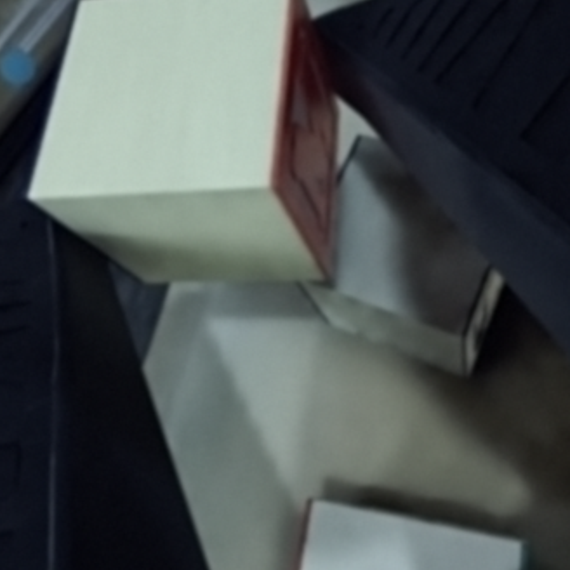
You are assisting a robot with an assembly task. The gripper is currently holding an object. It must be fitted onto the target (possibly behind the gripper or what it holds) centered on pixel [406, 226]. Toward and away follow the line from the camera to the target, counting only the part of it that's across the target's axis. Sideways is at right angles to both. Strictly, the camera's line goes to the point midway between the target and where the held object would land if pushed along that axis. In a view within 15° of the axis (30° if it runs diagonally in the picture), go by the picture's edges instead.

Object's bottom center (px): [242, 195]
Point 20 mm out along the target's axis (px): [392, 164]
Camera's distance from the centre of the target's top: 10.3 cm
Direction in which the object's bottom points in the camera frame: [0.22, 0.39, 0.90]
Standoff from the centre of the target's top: 11.8 mm
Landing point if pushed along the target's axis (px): [265, 226]
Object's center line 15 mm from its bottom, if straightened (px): [206, 144]

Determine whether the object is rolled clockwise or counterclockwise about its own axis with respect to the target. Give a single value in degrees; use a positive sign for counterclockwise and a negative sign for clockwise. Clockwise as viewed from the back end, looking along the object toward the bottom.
+21

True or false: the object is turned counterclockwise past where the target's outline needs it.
True

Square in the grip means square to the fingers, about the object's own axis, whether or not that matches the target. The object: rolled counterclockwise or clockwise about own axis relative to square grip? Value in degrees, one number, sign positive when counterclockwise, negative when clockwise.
-33

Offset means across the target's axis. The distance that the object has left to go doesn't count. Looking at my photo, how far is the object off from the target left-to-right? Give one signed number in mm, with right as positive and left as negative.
-21.6 mm

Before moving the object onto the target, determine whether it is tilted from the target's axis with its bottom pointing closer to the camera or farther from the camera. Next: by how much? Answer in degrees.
1° farther

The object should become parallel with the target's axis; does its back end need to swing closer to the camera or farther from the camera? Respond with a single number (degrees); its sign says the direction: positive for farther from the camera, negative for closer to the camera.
+1

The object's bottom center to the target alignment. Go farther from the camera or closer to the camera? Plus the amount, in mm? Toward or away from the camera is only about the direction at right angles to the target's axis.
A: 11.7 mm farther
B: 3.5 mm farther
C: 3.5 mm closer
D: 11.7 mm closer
D

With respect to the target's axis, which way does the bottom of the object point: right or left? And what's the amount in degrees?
1° left

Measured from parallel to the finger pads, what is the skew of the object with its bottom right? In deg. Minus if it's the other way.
0
